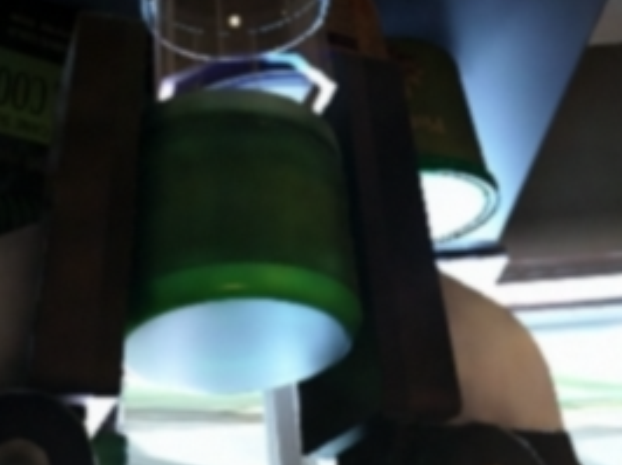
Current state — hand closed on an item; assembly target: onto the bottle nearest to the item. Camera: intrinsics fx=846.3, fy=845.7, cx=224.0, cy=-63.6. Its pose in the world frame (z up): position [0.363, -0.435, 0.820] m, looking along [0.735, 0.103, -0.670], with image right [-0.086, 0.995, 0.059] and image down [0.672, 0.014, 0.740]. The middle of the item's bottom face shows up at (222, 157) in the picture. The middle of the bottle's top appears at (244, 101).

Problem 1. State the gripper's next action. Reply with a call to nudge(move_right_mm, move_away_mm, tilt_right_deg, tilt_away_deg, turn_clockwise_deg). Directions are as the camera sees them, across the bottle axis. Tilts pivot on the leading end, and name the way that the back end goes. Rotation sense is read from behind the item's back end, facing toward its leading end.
nudge(2.9, -2.2, 0, 6, 0)
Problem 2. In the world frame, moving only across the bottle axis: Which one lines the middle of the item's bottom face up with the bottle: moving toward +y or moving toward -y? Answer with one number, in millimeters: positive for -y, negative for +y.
-3
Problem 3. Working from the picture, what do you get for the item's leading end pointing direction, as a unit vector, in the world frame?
[0.11, 0.01, -0.99]
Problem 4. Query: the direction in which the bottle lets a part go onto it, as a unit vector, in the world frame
[0.00, 0.00, -1.00]
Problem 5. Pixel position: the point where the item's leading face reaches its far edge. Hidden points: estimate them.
(227, 218)
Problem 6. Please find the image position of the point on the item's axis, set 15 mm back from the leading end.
(230, 290)
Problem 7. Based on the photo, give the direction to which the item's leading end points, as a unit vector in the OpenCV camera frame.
[-0.05, -0.66, 0.74]
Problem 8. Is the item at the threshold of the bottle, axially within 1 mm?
no
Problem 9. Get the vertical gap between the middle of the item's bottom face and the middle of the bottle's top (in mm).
6
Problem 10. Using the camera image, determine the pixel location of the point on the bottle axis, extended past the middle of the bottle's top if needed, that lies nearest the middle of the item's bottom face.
(248, 146)
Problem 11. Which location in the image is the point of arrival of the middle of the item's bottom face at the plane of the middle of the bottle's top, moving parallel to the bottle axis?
(219, 113)
